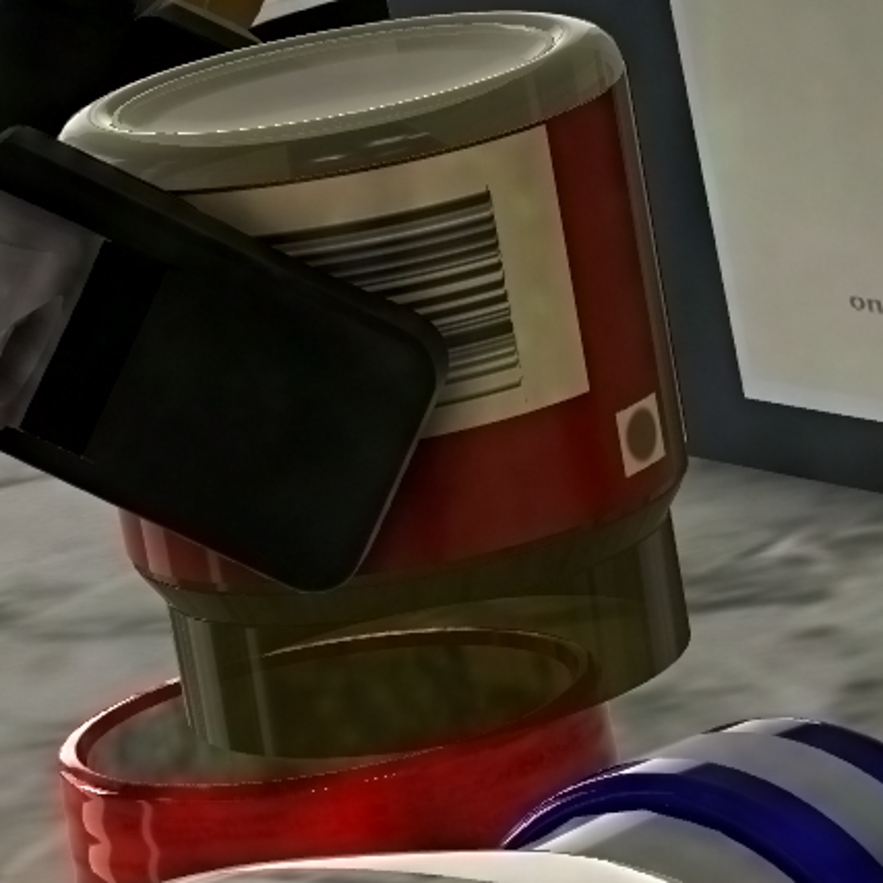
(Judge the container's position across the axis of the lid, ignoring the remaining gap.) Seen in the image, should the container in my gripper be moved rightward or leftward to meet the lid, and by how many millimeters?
Leftward, 9 mm
